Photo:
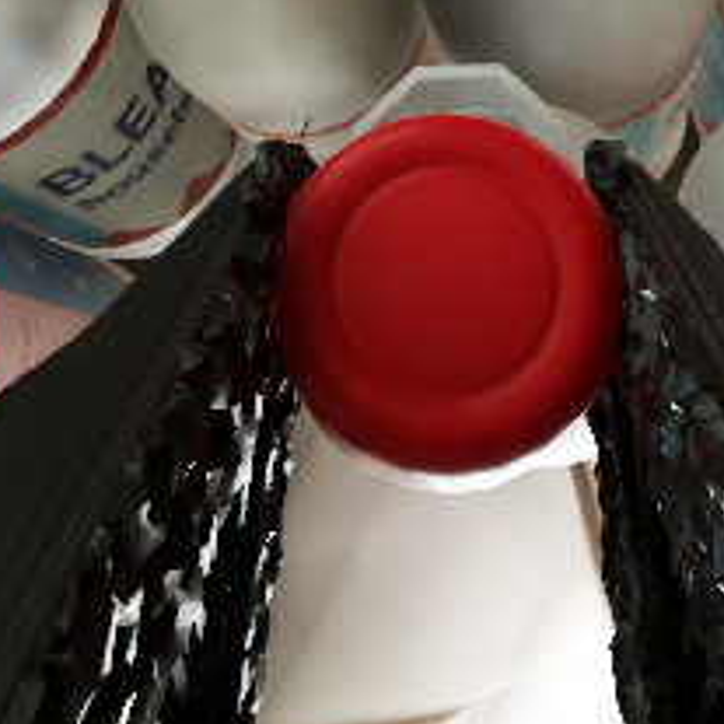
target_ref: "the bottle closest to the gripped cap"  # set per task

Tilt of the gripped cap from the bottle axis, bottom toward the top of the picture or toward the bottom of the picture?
Down
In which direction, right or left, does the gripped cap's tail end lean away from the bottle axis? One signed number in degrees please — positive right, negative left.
8.3
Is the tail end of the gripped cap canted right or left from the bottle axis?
Right
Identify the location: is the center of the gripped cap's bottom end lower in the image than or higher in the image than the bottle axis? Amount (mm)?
14.5 mm lower
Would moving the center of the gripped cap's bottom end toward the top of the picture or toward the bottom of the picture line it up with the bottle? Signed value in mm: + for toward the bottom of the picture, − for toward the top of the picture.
-14.5
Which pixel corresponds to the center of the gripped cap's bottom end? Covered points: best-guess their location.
[444, 311]
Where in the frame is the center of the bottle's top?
[457, 169]
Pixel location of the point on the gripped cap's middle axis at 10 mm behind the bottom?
[445, 287]
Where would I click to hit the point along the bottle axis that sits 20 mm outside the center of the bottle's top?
[427, 109]
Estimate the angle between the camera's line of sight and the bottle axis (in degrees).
16.1
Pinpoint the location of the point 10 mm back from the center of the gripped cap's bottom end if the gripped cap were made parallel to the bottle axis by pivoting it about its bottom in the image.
[428, 295]
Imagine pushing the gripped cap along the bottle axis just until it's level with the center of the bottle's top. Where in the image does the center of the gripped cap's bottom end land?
[452, 319]
